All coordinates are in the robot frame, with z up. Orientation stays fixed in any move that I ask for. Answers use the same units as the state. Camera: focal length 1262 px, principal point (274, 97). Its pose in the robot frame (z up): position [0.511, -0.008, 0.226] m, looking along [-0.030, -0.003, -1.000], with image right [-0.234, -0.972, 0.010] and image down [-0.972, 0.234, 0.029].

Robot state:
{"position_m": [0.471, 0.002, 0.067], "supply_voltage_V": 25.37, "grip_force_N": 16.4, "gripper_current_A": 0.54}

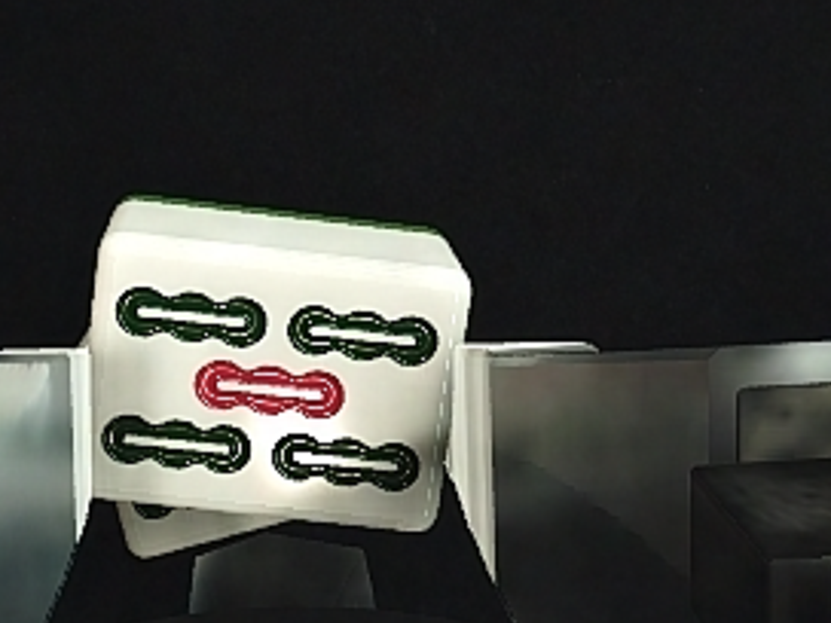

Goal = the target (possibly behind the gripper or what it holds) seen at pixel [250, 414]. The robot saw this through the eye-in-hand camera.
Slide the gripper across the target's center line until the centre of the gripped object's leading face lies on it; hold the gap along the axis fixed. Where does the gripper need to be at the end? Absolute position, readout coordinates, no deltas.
[0.458, 0.008, 0.067]

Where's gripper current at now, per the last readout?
0.54 A

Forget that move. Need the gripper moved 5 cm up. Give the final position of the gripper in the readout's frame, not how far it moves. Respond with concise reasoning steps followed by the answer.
Now at [0.471, 0.002, 0.067]
Move by [0.000, 0.000, 0.050]
x: 0.471 + 0.000 = 0.471
y: 0.002 + 0.000 = 0.002
z: 0.067 + 0.050 = 0.117
Final answer: [0.471, 0.002, 0.117]
